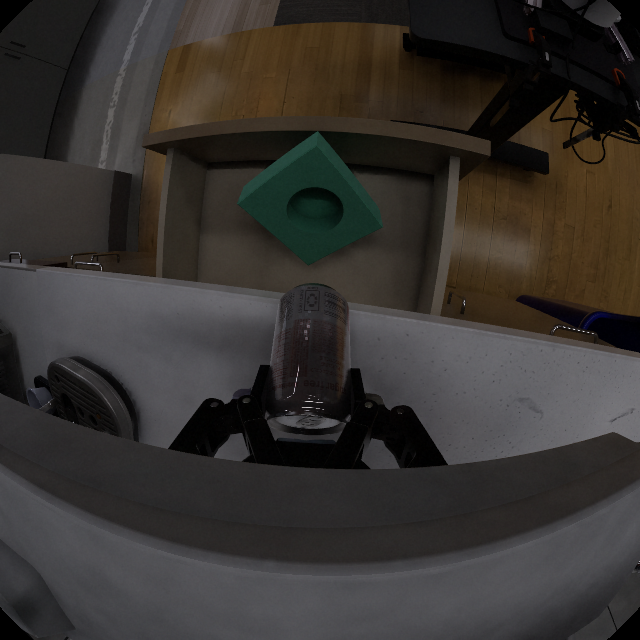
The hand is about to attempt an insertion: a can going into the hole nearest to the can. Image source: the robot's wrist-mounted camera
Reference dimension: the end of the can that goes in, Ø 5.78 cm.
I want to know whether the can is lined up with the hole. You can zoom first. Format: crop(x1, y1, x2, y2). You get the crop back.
crop(140, 160, 510, 530)
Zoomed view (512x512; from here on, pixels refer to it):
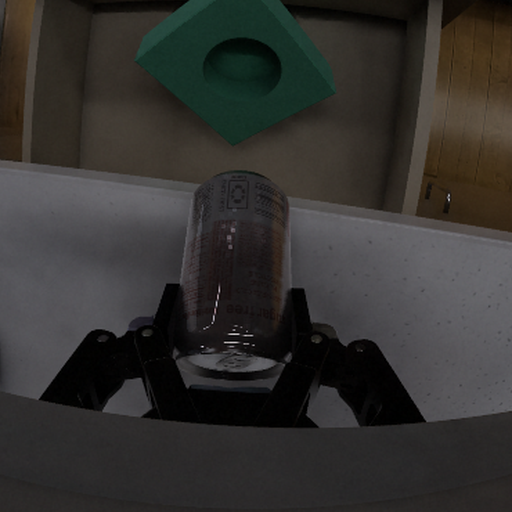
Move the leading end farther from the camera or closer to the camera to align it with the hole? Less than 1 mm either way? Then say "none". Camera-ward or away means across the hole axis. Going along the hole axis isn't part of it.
Closer
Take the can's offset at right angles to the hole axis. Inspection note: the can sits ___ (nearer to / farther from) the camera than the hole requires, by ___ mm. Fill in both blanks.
Farther from, 15 mm
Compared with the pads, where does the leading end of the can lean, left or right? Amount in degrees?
Right, 1 deg
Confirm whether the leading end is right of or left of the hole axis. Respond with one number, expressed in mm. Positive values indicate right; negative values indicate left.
3
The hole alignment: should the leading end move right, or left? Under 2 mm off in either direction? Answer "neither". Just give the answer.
Left
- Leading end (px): (240, 195)
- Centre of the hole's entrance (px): (242, 71)
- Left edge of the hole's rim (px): (202, 69)
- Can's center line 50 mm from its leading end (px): (236, 268)
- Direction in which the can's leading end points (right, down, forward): [0.03, -0.82, 0.57]
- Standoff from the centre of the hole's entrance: 106 mm
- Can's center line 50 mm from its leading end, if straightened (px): (238, 269)
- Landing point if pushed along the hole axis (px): (245, 86)
